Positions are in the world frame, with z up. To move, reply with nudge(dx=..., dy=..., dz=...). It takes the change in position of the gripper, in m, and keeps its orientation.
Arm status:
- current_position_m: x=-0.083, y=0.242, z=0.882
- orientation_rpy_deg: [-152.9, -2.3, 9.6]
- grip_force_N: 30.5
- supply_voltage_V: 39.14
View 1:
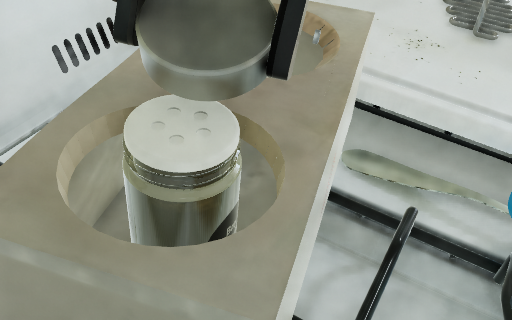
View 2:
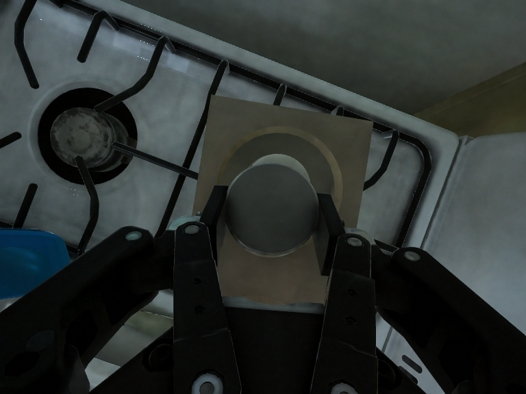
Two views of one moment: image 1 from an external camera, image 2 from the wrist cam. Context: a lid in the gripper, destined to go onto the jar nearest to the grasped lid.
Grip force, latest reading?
30.5 N
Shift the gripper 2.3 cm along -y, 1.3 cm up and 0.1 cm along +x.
nudge(dx=0.001, dy=-0.023, dz=0.013)
